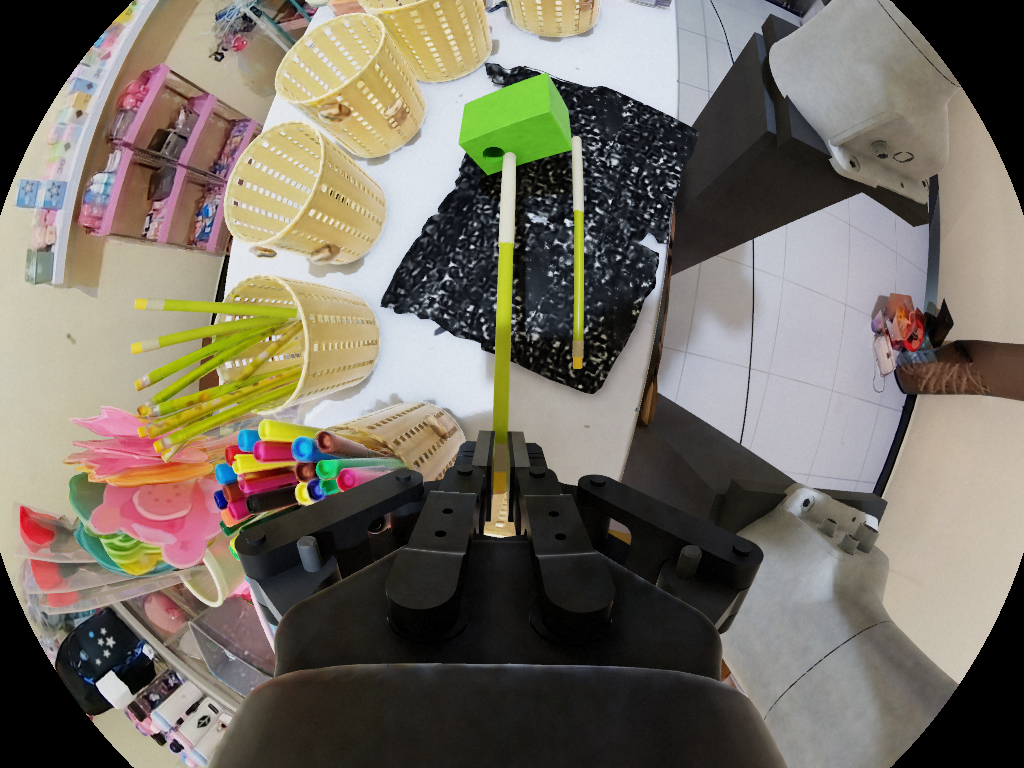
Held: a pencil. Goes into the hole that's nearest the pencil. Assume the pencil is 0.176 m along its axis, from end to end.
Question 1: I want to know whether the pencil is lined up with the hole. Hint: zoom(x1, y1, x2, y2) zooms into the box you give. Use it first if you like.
zoom(450, 100, 550, 200)
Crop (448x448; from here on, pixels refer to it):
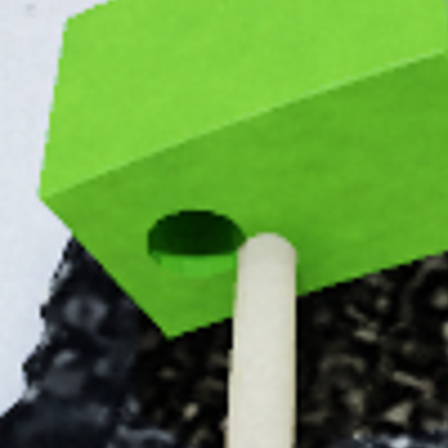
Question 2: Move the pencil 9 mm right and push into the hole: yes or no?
No. That move goes the wrong way. Shift the pencil 9 mm left. Then guide it straight in.
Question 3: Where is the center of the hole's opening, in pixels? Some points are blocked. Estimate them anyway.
(196, 243)
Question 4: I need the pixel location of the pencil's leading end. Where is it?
(267, 247)
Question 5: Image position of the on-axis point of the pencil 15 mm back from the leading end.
(264, 330)
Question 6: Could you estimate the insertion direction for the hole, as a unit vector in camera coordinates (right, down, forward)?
[0.02, -0.99, 0.17]
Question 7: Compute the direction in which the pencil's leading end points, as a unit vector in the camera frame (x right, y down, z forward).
[0.02, -0.98, 0.18]
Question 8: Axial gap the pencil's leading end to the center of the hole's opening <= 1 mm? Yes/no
yes
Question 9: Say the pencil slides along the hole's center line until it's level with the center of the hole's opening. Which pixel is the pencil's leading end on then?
(267, 245)
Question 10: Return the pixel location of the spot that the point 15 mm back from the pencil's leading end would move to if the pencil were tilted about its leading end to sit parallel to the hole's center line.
(264, 331)
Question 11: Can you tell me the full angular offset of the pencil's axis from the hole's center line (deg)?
1°
